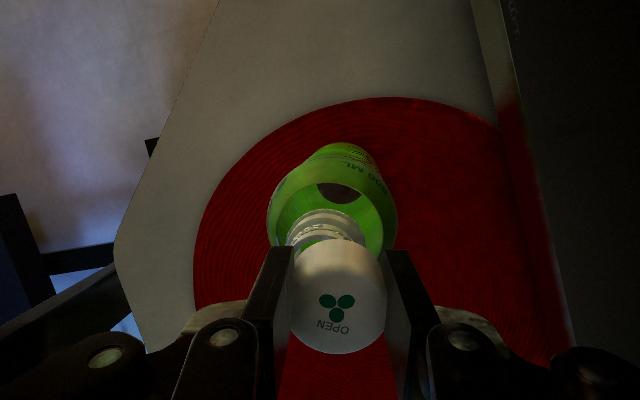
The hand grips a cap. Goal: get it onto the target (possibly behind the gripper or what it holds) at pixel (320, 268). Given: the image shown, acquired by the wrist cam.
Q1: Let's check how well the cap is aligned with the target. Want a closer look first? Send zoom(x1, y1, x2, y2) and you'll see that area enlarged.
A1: zoom(240, 180, 430, 370)
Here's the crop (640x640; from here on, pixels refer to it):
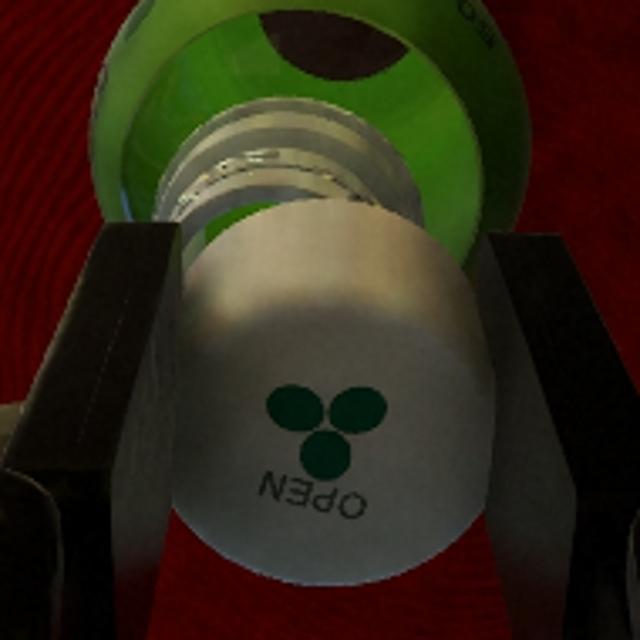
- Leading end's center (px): [325, 336]
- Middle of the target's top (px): [272, 298]
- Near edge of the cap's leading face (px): [351, 195]
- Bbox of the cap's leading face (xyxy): [170, 193, 482, 469]
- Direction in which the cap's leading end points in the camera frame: [0.04, -0.30, 0.95]
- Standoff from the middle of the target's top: 7.5 mm
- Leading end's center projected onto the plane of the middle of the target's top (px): [328, 305]
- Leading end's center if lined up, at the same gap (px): [265, 330]
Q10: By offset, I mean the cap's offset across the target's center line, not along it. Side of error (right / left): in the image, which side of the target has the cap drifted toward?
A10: Right
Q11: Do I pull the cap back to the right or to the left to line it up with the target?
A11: left
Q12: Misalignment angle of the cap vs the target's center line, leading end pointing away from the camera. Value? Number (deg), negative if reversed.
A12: -5
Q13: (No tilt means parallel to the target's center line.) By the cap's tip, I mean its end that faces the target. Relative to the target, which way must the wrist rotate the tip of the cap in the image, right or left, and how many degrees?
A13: Right, 4 degrees
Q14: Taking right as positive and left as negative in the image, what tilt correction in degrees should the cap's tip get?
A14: 4°
